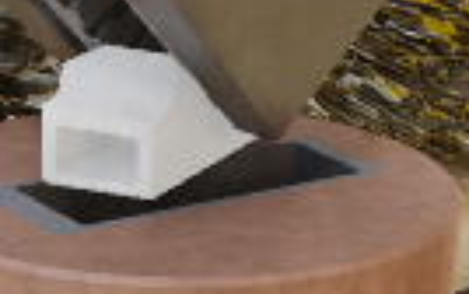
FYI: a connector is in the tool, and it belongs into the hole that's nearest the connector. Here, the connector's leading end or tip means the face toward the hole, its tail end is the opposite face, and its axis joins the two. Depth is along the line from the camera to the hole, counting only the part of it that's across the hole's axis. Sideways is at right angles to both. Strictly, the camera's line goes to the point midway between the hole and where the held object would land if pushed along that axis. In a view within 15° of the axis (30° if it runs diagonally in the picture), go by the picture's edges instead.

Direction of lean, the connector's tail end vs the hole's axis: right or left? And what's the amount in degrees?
1° left
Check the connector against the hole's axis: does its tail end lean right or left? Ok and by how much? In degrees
1° left
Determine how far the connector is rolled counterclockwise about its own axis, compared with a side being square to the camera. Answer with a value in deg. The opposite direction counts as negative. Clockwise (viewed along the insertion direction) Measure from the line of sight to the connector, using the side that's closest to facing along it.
-27
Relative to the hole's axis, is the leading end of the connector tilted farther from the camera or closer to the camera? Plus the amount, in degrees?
0°
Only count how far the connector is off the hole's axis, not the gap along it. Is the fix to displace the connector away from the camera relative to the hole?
No
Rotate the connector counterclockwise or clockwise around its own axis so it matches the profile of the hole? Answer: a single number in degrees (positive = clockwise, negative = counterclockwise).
+30
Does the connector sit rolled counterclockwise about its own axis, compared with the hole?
yes
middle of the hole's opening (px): (200, 179)
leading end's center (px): (177, 149)
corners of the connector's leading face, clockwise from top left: (39, 183), (196, 105), (290, 120), (154, 201)
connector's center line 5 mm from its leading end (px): (177, 99)
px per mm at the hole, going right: 12.1
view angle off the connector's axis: 71°
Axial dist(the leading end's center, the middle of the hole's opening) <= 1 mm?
yes
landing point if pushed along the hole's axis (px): (177, 154)
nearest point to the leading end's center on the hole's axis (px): (200, 173)
